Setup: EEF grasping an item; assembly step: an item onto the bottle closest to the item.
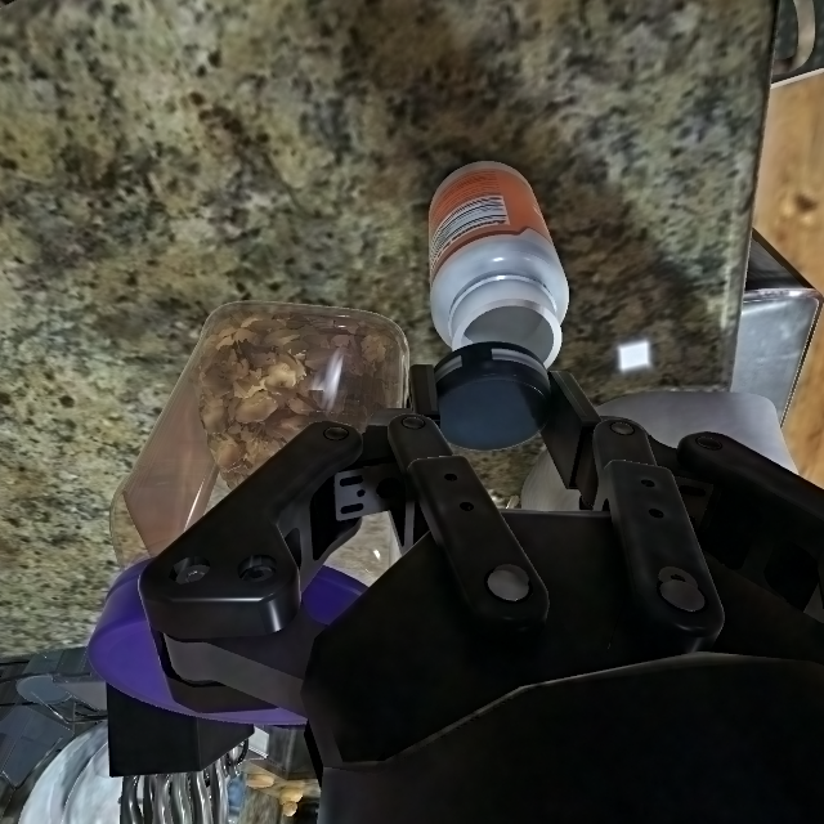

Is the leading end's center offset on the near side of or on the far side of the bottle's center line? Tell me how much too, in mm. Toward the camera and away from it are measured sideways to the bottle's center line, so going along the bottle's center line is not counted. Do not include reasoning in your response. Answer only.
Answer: far side, 5.1 mm

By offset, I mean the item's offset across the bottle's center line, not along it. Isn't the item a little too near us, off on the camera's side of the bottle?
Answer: No

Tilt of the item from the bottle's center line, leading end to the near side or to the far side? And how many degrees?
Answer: near side, 7°

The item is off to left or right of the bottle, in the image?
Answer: Left

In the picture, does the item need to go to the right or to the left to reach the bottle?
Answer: It needs to go to the right.

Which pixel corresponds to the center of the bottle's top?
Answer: (506,345)

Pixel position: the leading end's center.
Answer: (486,384)

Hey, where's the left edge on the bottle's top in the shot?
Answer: (452,355)

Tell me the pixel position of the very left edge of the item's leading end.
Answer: (428,393)

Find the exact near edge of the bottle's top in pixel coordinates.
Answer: (500,299)

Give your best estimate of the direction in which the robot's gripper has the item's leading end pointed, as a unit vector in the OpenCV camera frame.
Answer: [0.00, -0.77, 0.64]

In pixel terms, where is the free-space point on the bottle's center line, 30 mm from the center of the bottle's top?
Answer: (518,407)

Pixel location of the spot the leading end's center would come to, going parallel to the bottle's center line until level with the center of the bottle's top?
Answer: (483,361)
